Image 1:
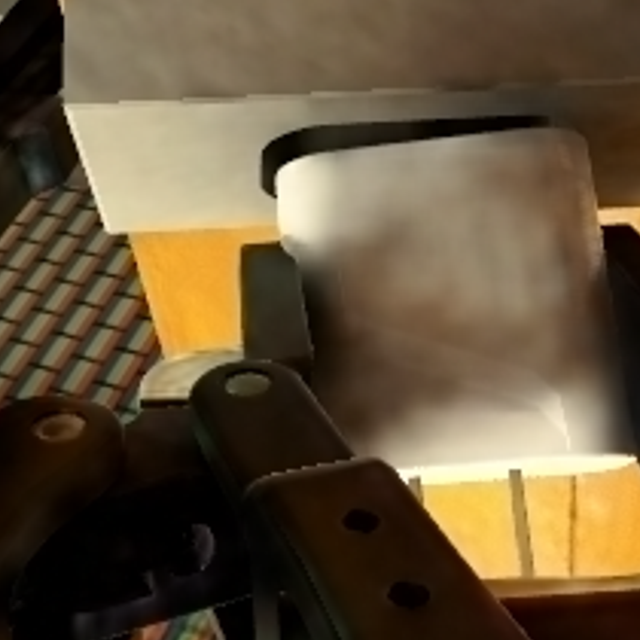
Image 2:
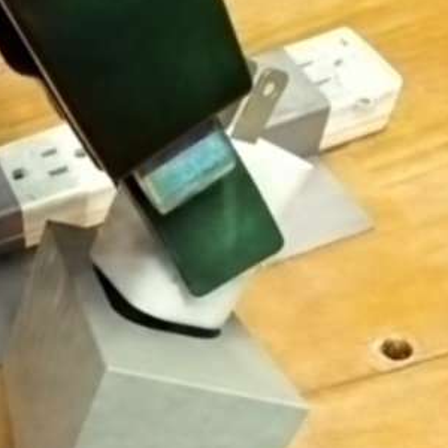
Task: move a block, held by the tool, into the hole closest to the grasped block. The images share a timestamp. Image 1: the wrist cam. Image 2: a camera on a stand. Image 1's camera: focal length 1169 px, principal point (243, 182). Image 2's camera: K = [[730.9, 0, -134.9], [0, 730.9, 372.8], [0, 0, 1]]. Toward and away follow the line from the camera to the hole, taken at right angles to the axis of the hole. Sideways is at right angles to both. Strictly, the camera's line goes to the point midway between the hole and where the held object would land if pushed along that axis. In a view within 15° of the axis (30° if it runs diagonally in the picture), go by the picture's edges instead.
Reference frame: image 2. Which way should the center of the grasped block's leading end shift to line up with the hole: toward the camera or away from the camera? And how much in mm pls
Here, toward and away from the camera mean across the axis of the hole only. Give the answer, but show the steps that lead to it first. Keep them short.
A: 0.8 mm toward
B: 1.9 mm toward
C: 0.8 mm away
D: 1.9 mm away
Image 2: leading end at (152, 287), hole at (152, 295)
Image 1: leading end at (429, 171), hole at (413, 162)
Let g be the gap along the axis, d the offset away from image 2's camera, and s the offset to the right in image 2
s ≈ -0.9 mm
In image 2 it looks 2.1 mm out along the axis: 0.94 g + 0.34 d = 2.1
In image 1 it looks 2.1 mm across the axis (right is positive): 0.85 d - 0.53 s = 2.1
Solving: g = 1.5 mm, d = 1.9 mm
=> B

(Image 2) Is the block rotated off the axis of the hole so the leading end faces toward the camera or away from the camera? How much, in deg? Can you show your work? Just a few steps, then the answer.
If it were straight, the block would be seen about 71° from end-on
It's seen about 73° from end-on
Its back end leans 73 - 71 = 2° away from the camera, so its leading end points toward the camera
=> Toward, 2 degrees

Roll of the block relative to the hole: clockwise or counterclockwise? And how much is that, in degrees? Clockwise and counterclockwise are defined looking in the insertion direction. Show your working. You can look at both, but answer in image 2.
Across its leading end, its midline runs from (107, 278) to (195, 296)
Matched to the hole, that would run from (104, 274) to (199, 300)
So it's rolled about 10° counterclockwise
=> Counterclockwise, 10 degrees

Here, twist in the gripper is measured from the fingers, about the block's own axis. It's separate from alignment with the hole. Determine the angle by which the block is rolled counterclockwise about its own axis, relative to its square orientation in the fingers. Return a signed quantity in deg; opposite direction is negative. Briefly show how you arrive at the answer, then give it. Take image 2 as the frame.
Across its leading end, its midline runs from (107, 278) to (195, 296)
Square in the fingers, that would run from (104, 274) to (199, 300)
So it's rolled about 11° counterclockwise
=> +11

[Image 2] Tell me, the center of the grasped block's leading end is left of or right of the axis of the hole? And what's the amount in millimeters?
Left, 0.9 mm

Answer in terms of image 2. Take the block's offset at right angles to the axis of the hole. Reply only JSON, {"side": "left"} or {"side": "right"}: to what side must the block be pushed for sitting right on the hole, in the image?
{"side": "right"}

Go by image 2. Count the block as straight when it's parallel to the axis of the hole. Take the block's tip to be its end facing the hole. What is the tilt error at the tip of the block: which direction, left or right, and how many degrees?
Left, 3°

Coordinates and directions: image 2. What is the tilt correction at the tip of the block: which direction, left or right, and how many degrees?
Right, 3°
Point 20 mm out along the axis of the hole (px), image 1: (428, 298)
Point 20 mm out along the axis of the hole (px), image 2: (182, 225)
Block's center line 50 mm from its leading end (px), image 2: (246, 97)
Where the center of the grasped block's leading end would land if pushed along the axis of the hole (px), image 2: (149, 292)
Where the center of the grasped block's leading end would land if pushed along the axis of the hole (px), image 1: (428, 161)
